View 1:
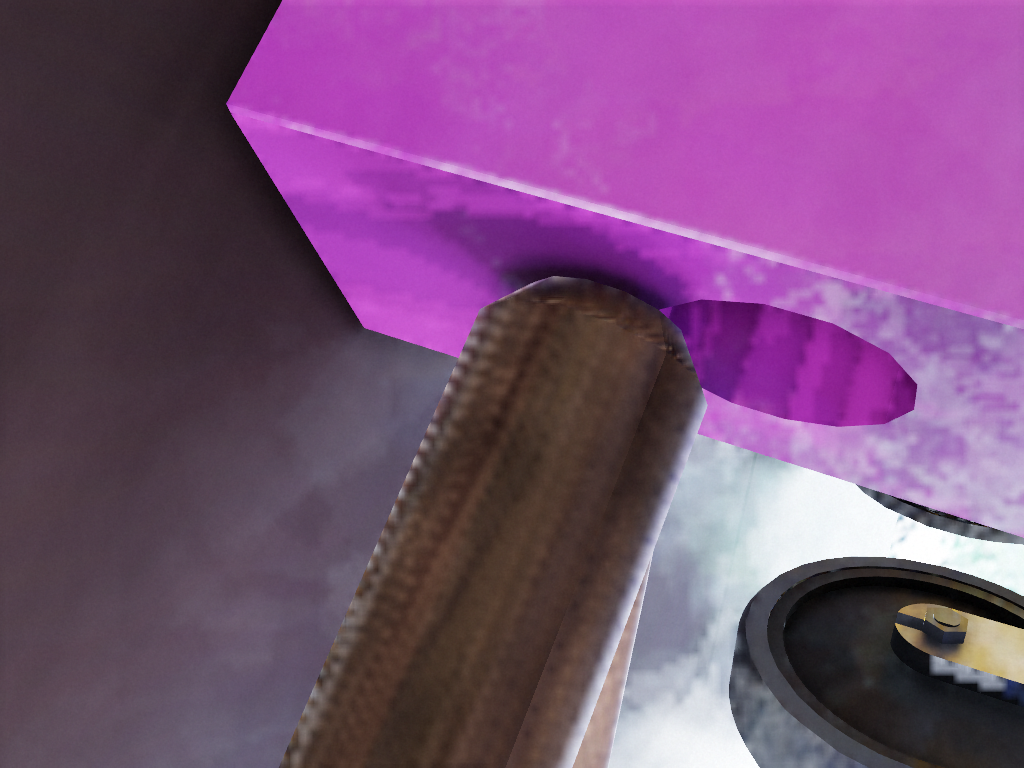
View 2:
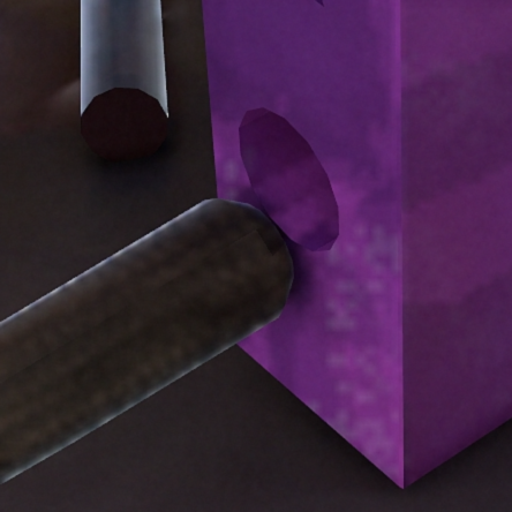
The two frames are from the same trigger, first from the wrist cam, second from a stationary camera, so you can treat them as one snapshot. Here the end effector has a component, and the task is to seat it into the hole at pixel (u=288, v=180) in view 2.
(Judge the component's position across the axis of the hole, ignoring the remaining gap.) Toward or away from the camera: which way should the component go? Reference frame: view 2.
Toward the camera

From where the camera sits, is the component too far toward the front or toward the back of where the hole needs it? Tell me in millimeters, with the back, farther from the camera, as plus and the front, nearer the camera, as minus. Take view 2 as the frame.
+19.2 mm

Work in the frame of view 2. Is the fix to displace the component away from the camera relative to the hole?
No

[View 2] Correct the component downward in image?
No

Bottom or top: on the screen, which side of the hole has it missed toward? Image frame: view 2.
bottom
